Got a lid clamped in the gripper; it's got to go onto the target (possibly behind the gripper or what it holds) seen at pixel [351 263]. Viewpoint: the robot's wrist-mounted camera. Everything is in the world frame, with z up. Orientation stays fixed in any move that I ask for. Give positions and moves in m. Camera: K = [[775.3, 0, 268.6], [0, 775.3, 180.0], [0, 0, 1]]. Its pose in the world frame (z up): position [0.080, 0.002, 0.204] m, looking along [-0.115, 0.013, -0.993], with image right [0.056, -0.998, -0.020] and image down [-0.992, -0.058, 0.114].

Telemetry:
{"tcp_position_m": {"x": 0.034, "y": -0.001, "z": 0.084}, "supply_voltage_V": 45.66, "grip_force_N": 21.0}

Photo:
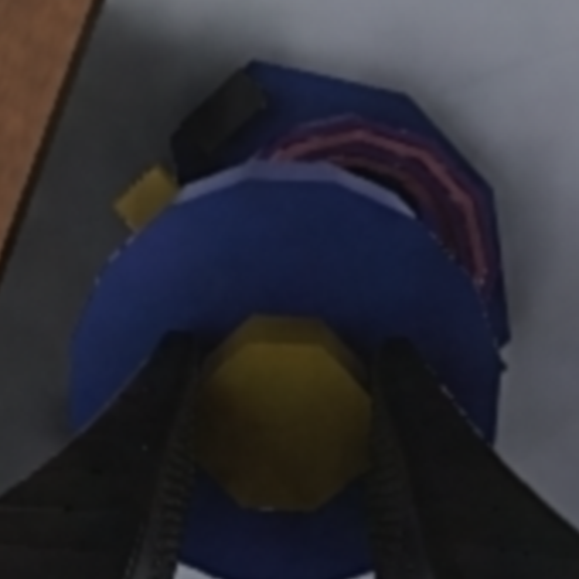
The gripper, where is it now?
{"x": 0.034, "y": -0.001, "z": 0.084}
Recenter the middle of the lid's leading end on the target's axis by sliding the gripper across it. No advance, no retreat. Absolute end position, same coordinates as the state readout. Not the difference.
{"x": 0.046, "y": -0.015, "z": 0.084}
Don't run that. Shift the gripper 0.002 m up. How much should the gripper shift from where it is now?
{"x": 0.000, "y": 0.000, "z": 0.002}
